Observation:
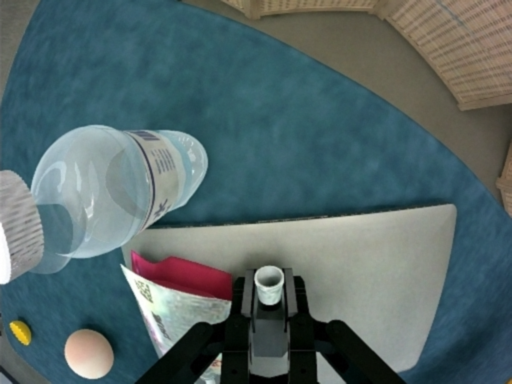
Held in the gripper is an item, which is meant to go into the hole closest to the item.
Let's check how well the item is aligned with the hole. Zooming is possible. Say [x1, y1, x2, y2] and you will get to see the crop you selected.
[230, 250, 330, 350]
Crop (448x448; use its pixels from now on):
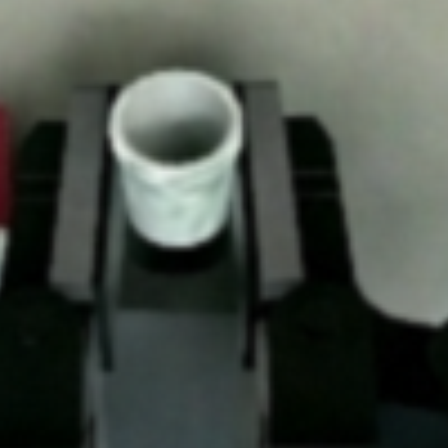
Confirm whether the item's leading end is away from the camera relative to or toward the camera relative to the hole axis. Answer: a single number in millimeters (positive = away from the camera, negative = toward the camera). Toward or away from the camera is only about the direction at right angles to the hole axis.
-5.4
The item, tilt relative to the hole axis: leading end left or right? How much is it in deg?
Right, 0.7°
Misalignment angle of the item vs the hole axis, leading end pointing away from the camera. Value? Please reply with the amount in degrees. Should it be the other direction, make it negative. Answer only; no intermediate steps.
22.0
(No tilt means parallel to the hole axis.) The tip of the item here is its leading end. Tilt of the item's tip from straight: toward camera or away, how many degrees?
Away, 22.0°
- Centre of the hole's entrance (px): x=176, y=242
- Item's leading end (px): x=178, y=208
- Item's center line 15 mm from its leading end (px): x=176, y=149
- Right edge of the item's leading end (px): x=229, y=207
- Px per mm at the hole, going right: 6.6
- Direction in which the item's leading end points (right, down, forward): [0.06, 0.83, 0.55]
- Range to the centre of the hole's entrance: 17.8 cm
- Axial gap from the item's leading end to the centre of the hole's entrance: 10.2 mm
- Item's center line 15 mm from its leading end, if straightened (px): x=177, y=121
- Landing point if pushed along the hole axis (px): x=178, y=263
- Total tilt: 22.0°
